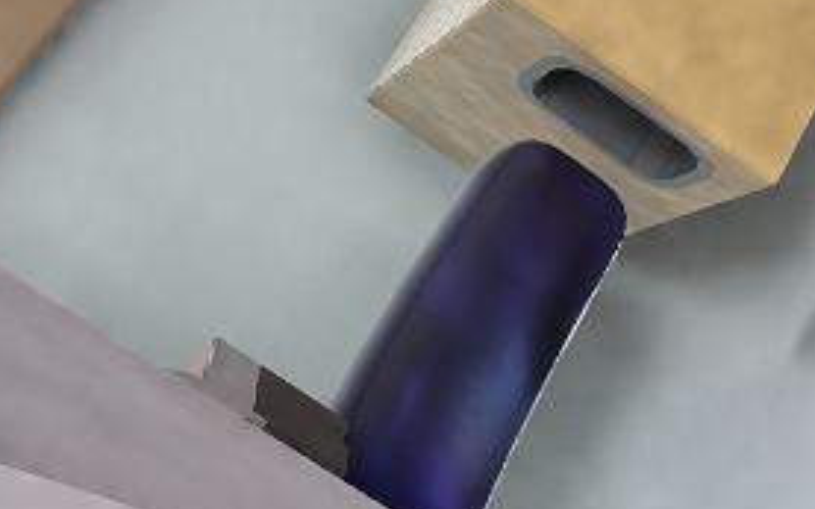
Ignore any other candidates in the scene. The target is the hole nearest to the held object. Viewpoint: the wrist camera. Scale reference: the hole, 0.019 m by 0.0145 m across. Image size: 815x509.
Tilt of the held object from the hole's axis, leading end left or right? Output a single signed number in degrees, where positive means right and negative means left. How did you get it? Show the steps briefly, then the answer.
Leading end at [568, 170]
30 mm back along its center line: [426, 415]
If it were straight, that would be at [421, 417]
The difference has a component of 3.5 px right
At about 10.14 px/mm, that's 3.5 / 10.14 = 0.3 mm
Its rear end leans asin(0.3 / 30) = 1° that way, so its leading end points left
Answer: -1
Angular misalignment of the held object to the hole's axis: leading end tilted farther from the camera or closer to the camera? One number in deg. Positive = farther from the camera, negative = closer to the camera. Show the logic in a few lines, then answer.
If it were straight, the held object would be seen about 70° from end-on
It's seen about 67° from end-on
Its rear end leans 70 - 67 = 3° closer to the camera, so its leading end points farther from the camera
Answer: +3
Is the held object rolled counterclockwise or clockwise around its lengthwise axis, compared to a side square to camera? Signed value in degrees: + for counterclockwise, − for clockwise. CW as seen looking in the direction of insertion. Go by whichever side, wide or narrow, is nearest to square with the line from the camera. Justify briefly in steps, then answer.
Across its leading end, its midline runs from [519, 135] to [616, 204]
Square to the camera, that would run from [515, 139] to [621, 200]
So it's rolled about 14° clockwise
Answer: -14
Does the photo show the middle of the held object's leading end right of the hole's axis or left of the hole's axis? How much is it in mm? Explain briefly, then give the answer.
Leading end at [568, 170], hole at [614, 125]
Gap along the axis ≈ 7.0 mm
Pushed straight in, it lands at [599, 117]
Its miss has a component of 16.5 px left
Scale that way ≈ 9.23 px/mm
Offset = 16.5 / 9.23 = 1.8 mm
Answer: 1.8 mm left
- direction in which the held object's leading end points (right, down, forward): [0.43, -0.75, 0.50]
